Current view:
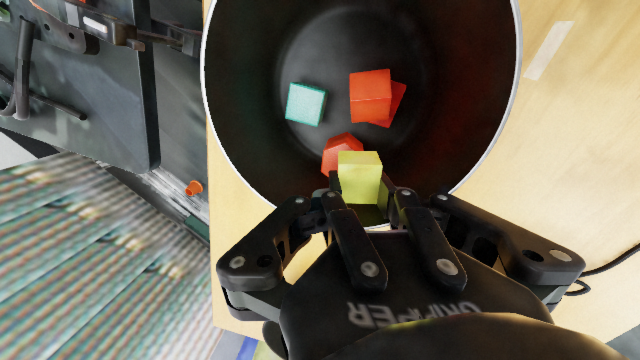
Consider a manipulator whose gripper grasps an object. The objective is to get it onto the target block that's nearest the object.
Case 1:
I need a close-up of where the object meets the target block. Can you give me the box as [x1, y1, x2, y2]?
[290, 110, 420, 240]
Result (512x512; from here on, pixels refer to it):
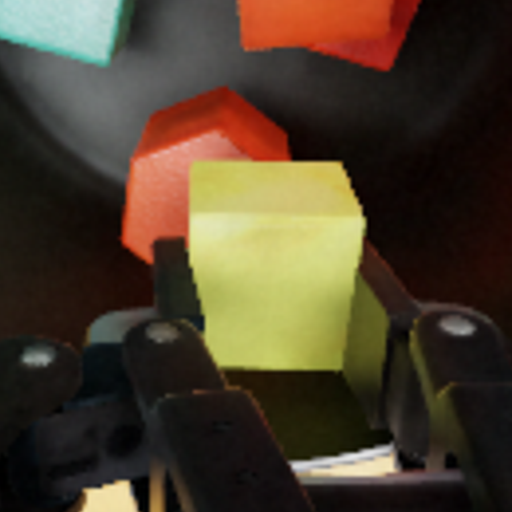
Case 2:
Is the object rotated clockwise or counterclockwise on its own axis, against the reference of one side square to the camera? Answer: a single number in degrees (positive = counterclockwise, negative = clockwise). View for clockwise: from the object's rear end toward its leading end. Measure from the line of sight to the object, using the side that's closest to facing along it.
-12
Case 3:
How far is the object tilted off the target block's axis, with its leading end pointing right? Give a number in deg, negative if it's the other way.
-4
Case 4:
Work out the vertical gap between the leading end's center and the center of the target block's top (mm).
12.9 mm
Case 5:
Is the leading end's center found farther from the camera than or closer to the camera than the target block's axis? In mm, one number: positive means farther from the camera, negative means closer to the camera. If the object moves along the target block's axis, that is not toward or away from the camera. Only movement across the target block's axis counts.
-2.5
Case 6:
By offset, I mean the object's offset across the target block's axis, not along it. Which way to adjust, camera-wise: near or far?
Far.
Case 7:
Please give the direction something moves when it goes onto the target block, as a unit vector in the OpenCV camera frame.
[0.15, -0.44, 0.88]
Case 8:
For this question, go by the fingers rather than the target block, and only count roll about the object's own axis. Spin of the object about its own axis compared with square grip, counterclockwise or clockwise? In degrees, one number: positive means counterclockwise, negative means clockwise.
0
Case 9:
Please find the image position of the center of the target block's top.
[203, 215]
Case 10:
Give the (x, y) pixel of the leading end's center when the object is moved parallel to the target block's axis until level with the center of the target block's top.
[260, 209]
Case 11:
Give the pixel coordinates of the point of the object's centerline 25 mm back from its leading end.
[269, 290]
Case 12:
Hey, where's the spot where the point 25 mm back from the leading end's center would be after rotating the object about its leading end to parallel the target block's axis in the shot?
[260, 284]
